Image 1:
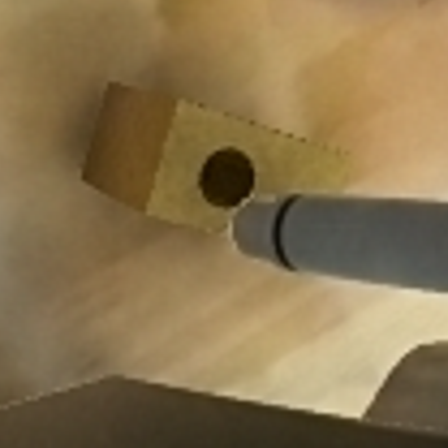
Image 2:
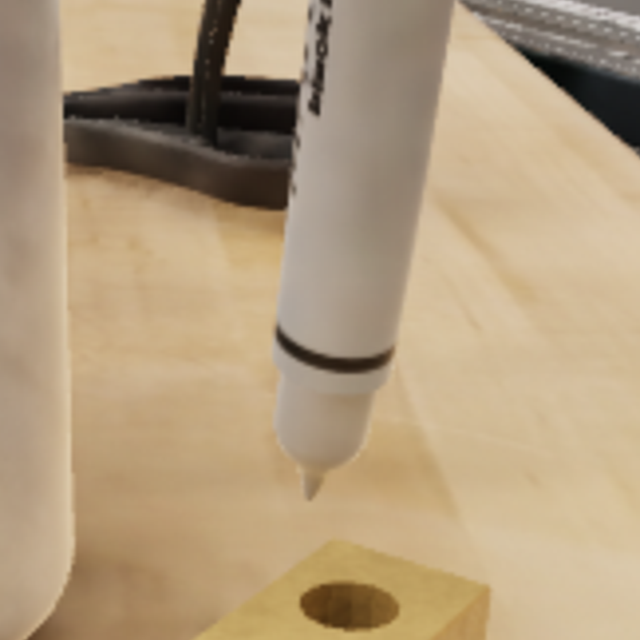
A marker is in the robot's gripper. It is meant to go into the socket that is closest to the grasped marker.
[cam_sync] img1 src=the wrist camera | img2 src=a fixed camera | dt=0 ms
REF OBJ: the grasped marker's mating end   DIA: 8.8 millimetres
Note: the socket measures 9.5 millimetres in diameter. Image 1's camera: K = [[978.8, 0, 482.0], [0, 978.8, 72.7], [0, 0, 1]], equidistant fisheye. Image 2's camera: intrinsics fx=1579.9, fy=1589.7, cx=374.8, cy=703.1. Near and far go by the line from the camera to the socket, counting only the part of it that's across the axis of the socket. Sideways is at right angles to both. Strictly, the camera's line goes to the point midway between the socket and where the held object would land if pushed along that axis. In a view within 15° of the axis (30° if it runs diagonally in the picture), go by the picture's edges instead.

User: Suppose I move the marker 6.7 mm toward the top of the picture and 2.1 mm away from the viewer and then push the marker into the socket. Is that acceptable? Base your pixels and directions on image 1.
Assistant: No. Tilt the marker's tail end 11° toward the bottom of the picture and 7° toward the viewer, pivoting on its leading end. Then make that move, and slide it straight in.
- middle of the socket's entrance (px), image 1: (227, 178)
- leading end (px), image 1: (224, 226)
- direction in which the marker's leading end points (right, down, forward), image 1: [-0.80, 0.06, 0.60]
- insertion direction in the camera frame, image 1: [-0.67, -0.07, 0.74]
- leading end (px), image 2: (309, 498)
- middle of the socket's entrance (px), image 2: (349, 605)
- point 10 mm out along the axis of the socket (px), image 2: (356, 506)
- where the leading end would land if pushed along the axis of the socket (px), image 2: (305, 575)
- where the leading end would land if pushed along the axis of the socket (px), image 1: (200, 215)
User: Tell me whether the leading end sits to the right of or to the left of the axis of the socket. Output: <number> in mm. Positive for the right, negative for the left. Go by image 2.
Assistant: -4.4
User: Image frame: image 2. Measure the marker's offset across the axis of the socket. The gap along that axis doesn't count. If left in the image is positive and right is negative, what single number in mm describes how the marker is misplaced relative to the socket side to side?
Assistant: +4.4 mm
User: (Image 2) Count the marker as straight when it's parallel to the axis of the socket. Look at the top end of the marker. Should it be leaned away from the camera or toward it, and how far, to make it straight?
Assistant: Away from the camera, 13 degrees
